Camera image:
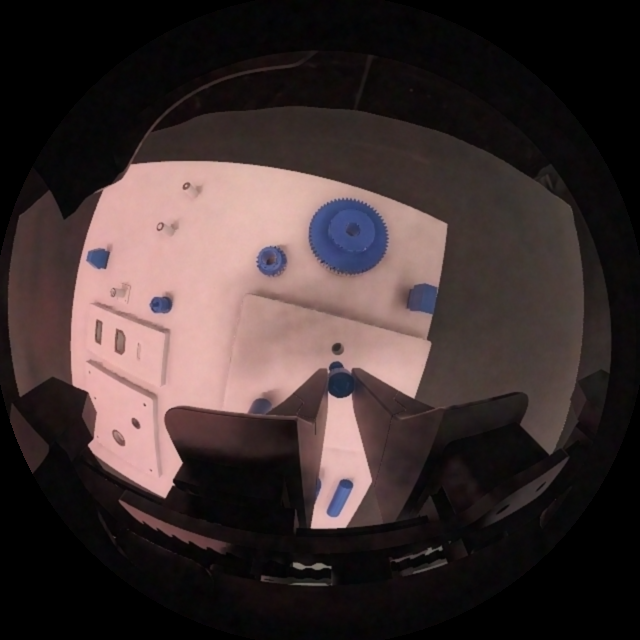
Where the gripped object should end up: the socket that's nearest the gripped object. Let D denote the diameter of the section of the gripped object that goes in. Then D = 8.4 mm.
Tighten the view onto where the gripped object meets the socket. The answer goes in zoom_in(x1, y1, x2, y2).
zoom_in(270, 310, 370, 410)
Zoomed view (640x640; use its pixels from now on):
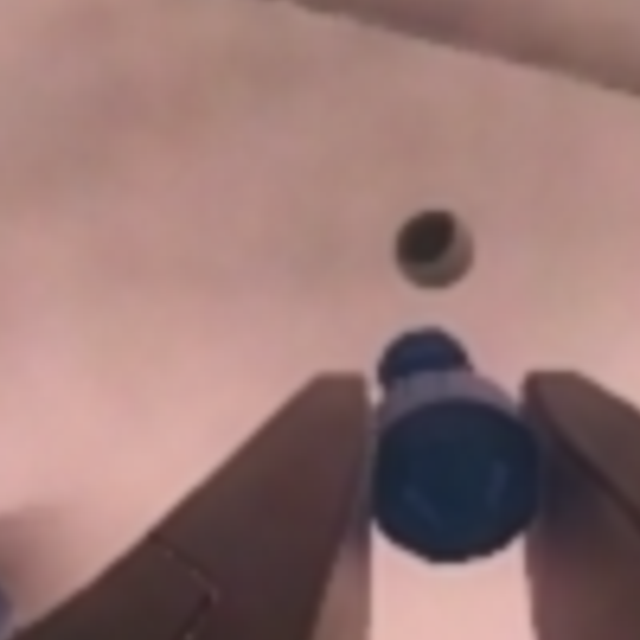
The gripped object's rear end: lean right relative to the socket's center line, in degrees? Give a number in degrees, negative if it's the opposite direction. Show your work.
Leading end at [423, 370]
20 mm back along its center line: [445, 446]
If it were straight, that would be at [460, 439]
The difference has a component of 15.0 px left
At about 13.06 px/mm, that's 15.0 / 13.06 = 1.1 mm
Its rear end leans asin(1.1 / 20) = 3° that way, so its leading end points right
Answer: -3
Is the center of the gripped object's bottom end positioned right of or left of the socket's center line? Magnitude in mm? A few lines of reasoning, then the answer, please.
Leading end at [423, 370], socket at [434, 250]
Gap along the axis ≈ 34.2 mm
Pushed straight in, it lands at [380, 289]
Its miss has a component of 54.1 px left
Scale that way ≈ 8.84 px/mm
Offset = 54.1 / 8.84 = 6.1 mm
Answer: 6.1 mm left
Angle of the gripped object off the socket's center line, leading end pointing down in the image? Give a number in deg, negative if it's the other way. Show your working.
Leading end at [423, 370]
20 mm back along its center line: [445, 446]
If it were straight, that would be at [460, 439]
The difference has a component of 6.6 px down in the image
At about 12.42 px/mm, that's 6.6 / 12.42 = 0.5 mm
Its rear end leans asin(0.5 / 20) = 1° that way, so its leading end points up in the image
Answer: -1
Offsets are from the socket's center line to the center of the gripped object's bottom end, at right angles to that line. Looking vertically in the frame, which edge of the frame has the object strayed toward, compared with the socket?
The bottom edge
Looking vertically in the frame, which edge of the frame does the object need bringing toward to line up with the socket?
The top edge
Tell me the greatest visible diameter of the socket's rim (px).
80
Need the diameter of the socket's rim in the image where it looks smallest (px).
77
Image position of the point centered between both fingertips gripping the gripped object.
[426, 436]
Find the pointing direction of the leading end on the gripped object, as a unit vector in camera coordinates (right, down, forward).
[-0.01, -0.08, 1.00]
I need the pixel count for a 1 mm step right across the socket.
8.8
